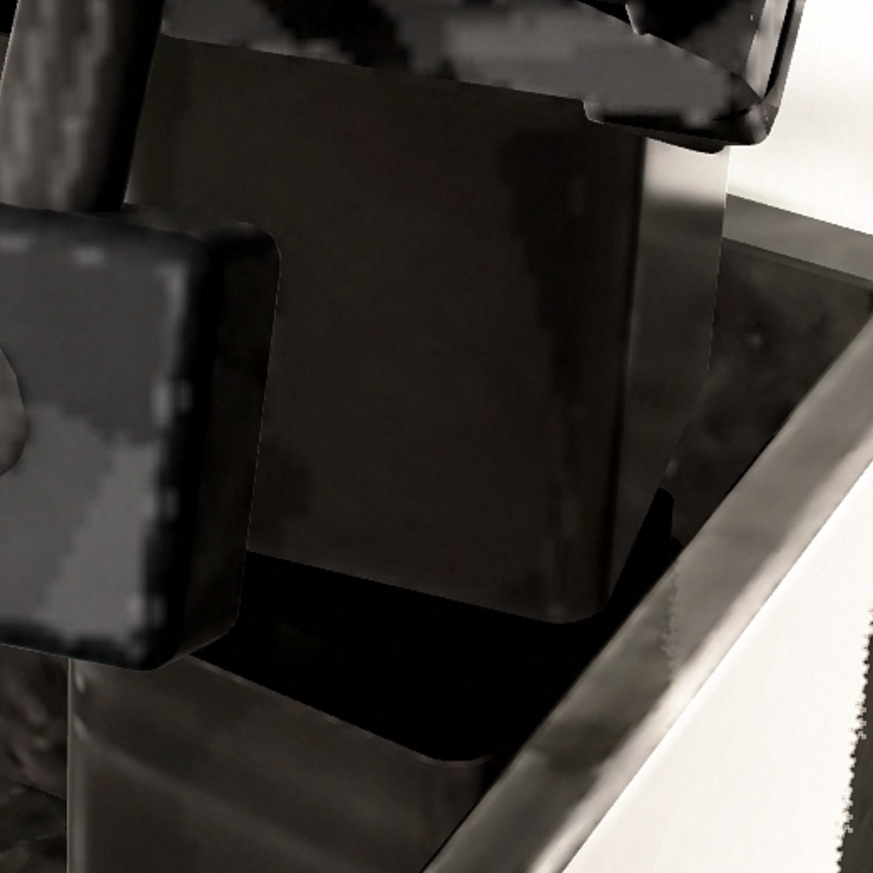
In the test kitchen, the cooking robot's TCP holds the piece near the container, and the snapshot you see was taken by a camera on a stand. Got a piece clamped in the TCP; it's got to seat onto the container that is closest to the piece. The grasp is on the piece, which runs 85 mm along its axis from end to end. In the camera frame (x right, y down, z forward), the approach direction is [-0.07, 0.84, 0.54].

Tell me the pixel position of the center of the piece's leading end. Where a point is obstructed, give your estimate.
(428, 433)
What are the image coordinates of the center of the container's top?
(389, 517)
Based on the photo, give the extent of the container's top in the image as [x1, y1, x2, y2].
[81, 358, 684, 701]
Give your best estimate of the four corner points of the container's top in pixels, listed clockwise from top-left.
(81, 540), (329, 358), (684, 496), (459, 701)
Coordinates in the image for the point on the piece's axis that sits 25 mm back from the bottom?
(434, 291)
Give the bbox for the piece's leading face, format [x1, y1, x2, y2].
[116, 254, 718, 636]
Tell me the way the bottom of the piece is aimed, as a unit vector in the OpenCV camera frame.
[-0.04, 0.77, 0.64]
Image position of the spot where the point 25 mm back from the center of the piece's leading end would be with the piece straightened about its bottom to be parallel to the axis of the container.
(439, 279)
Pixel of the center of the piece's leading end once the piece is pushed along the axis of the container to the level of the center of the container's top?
(426, 464)
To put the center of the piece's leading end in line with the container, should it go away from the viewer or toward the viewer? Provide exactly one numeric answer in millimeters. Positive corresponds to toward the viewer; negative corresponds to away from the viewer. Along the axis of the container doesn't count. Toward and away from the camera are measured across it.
+14
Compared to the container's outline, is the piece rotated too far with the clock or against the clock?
against
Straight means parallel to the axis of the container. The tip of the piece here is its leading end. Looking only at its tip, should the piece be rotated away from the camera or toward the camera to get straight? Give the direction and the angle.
Toward the camera, 7°
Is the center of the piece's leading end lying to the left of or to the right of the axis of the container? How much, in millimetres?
5 mm right
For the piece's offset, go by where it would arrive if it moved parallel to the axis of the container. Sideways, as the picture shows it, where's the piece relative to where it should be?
Too far right
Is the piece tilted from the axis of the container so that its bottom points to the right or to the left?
right
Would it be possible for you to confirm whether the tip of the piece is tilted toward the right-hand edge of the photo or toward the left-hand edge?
It is tilted toward the right-hand edge.
